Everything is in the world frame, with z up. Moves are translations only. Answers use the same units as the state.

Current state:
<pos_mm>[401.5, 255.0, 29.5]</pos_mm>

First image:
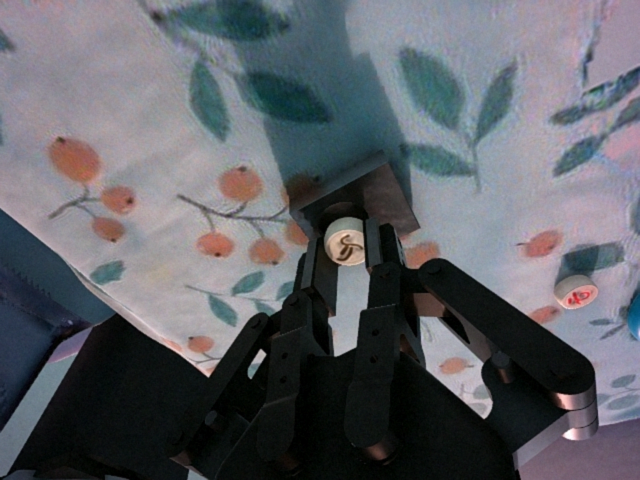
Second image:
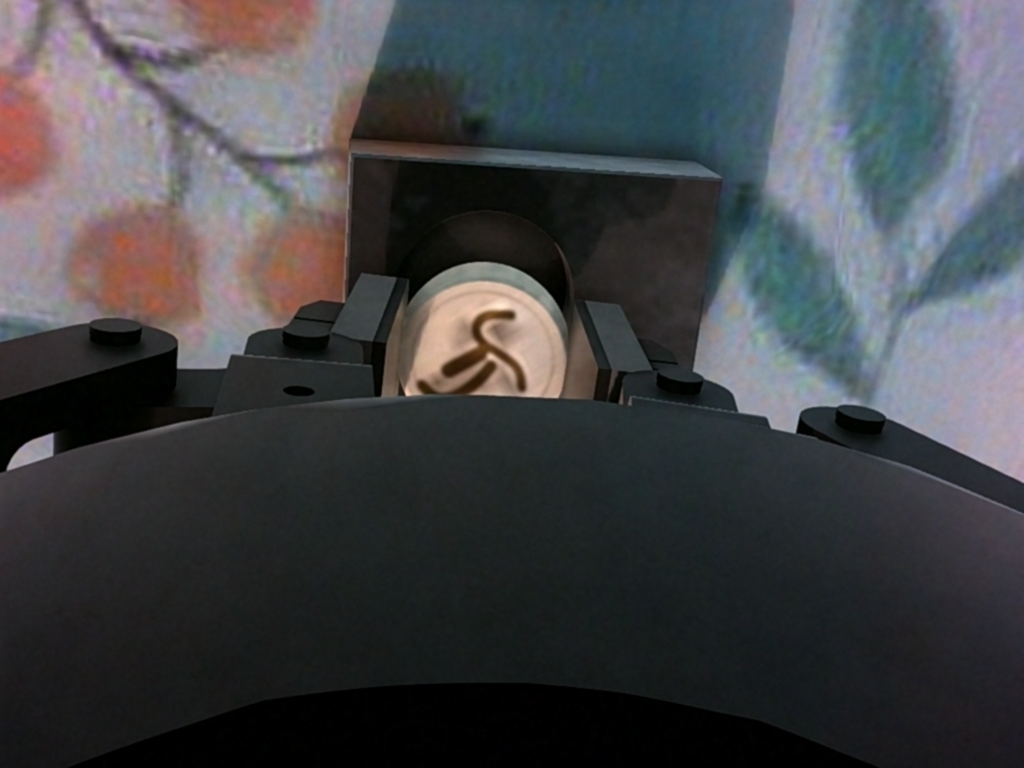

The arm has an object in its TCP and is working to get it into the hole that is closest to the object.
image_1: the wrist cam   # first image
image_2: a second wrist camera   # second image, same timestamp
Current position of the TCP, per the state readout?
[401.5, 255.0, 29.5]
